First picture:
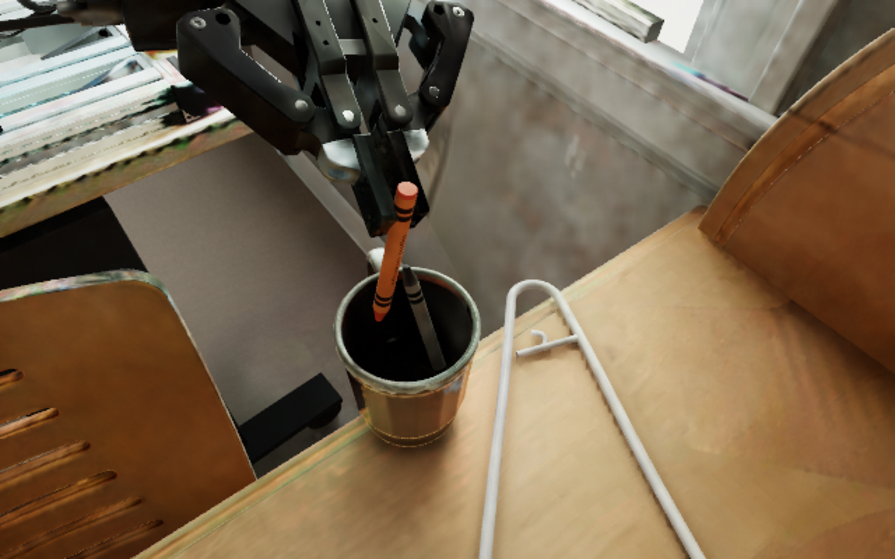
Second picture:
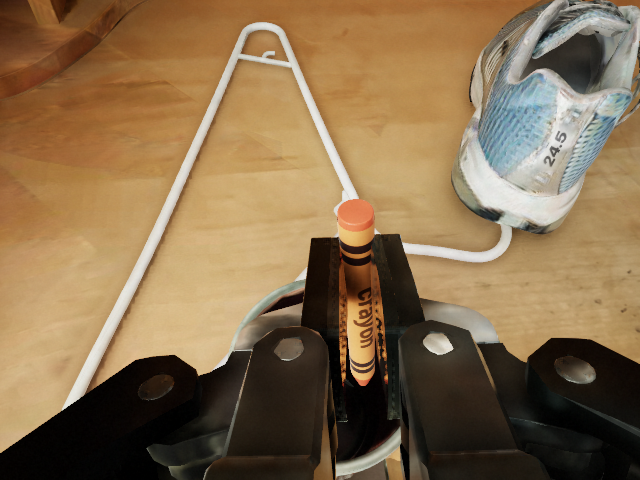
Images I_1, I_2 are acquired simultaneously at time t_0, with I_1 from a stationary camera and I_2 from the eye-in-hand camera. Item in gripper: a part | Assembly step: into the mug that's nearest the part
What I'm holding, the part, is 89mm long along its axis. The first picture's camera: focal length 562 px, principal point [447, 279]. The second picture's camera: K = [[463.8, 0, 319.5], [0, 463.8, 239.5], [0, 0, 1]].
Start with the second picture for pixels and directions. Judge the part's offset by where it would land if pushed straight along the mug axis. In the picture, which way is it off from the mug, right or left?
right

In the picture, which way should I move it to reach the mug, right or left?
left

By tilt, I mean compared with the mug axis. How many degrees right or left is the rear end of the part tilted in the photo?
10° left.

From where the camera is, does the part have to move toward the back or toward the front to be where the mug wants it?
back

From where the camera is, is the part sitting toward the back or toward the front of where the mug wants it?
front

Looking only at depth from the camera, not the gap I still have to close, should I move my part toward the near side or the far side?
Toward the far side.

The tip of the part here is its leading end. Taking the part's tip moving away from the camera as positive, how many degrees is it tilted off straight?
-2°

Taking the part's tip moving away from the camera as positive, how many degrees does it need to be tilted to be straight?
2°

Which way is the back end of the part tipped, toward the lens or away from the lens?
Away from the lens
